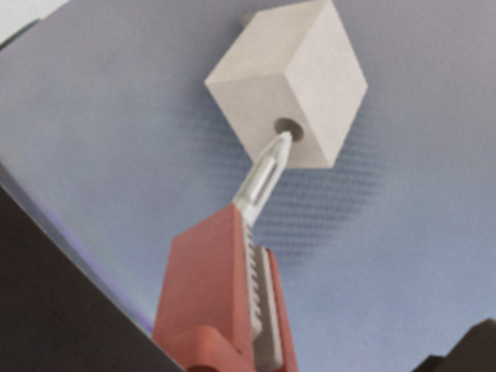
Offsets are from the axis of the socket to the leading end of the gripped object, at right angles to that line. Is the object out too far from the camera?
No
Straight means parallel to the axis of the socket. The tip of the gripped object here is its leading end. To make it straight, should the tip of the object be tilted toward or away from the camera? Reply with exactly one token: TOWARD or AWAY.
TOWARD
